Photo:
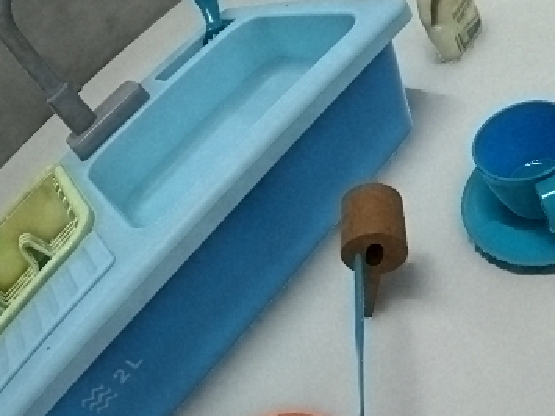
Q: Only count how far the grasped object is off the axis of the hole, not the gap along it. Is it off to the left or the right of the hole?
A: left
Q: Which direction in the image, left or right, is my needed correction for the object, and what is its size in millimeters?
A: Right, 7.7 mm
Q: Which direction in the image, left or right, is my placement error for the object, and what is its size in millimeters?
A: Left, 7.7 mm
